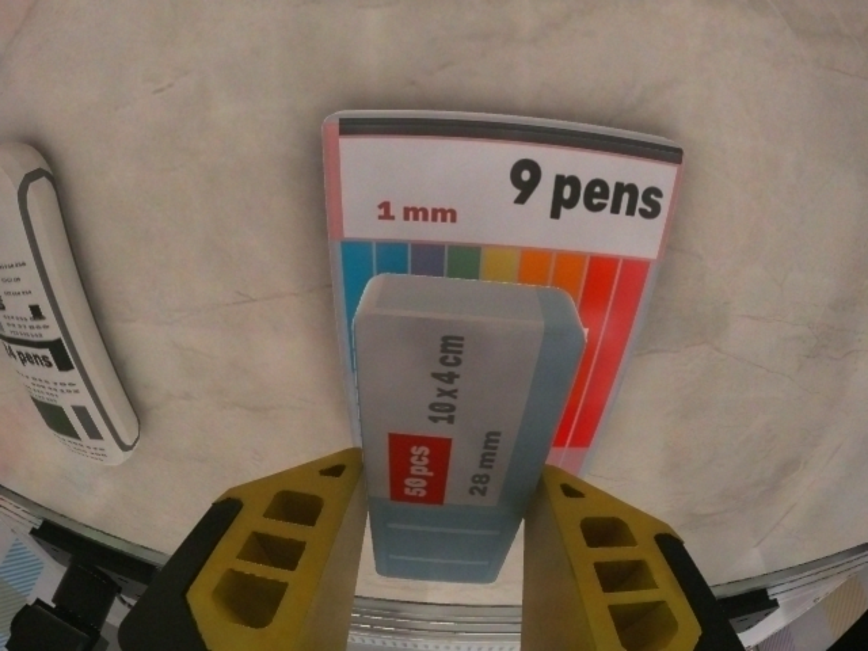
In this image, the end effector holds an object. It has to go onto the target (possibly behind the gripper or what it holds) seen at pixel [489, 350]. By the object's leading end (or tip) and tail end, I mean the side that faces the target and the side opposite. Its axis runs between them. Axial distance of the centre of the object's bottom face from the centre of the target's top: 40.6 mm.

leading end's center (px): (450, 456)
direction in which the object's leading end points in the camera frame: [0.06, -0.57, 0.82]
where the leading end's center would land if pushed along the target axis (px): (454, 357)
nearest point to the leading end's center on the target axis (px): (495, 449)
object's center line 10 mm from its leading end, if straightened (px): (448, 488)

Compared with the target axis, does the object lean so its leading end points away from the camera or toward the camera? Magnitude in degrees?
toward, 1°

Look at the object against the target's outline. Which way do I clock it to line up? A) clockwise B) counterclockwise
B

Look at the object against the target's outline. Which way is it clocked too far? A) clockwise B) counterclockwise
A

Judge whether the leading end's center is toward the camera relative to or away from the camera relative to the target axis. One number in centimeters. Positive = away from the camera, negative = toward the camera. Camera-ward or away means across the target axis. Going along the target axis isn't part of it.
0.2

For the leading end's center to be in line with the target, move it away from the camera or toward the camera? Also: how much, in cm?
toward, 0.2 cm

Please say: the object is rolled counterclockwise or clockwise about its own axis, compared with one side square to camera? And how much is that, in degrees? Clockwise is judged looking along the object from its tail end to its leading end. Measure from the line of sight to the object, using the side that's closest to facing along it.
clockwise, 3°
